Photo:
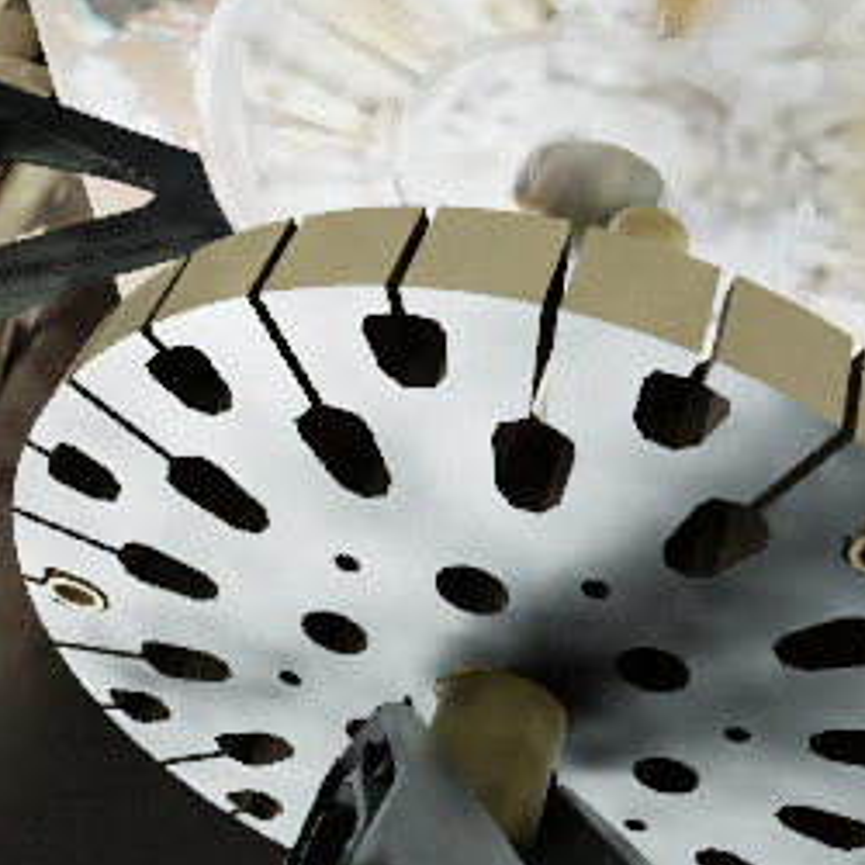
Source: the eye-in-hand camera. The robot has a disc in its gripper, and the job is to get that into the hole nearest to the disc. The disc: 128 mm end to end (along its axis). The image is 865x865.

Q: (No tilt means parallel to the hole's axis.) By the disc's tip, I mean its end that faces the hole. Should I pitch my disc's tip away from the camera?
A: No.

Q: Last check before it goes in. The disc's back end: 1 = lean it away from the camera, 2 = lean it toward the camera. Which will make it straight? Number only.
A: 1

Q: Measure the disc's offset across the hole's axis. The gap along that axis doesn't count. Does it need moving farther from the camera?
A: No.

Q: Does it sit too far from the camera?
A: Yes.

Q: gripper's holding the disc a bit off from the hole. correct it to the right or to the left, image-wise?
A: to the left

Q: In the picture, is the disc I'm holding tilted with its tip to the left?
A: No

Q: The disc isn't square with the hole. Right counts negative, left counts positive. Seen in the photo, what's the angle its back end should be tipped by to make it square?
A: -3°

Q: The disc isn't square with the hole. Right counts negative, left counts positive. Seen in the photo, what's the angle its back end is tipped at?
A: 3°
